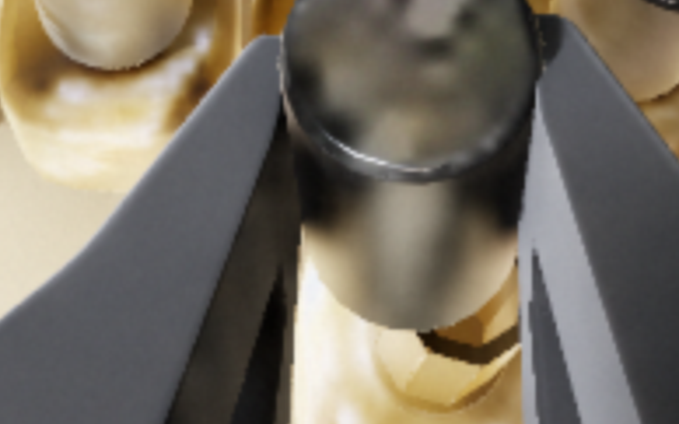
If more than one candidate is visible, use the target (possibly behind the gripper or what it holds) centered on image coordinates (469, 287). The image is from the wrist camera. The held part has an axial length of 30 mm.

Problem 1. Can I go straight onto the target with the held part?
No. Tilt the held part's top 5° to the right and 8° toward the bottom of the picture, pivoting on its bottom. Shift the held part 6.1 mm to the right and 1.6 mm toward the bottom of the picture. Then push it straight on.
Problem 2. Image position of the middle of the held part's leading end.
(412, 223)
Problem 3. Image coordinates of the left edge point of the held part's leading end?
(303, 225)
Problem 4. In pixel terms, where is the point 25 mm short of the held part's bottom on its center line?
(411, 79)
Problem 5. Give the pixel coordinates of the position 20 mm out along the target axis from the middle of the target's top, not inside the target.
(502, 236)
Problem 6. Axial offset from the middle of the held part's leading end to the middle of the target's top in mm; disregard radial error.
Unclear when looking along the axis: about 4 to 19 mm. A side view would help.
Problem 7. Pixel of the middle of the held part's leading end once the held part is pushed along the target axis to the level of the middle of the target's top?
(394, 266)
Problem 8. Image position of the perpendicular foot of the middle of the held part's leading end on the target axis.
(496, 247)
